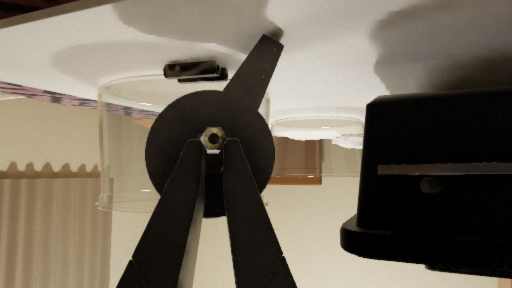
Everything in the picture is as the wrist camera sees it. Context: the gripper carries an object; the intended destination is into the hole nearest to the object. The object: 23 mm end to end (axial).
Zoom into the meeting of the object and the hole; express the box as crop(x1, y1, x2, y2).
crop(170, 100, 270, 200)
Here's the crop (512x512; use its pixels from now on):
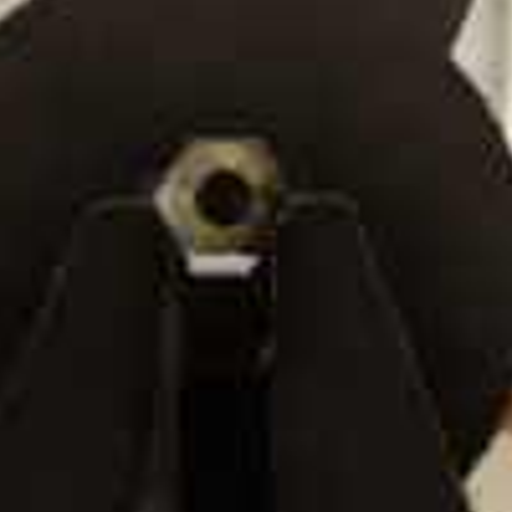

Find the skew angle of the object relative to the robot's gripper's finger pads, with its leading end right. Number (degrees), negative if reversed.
-3.7

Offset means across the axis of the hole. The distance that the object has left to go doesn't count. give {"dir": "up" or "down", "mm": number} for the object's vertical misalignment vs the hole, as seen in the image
{"dir": "up", "mm": 2.6}

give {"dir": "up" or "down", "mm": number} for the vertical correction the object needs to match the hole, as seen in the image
{"dir": "down", "mm": 2.6}

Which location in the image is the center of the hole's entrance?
(211, 273)

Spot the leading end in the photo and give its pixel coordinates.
(219, 226)

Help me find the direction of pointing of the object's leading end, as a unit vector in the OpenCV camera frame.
[-0.12, 0.06, 0.99]

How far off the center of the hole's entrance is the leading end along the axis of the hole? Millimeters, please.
Unclear when looking along the axis: probably 0 to 11 mm. A side view would help.

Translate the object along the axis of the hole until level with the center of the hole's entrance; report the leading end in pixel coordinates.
(218, 231)
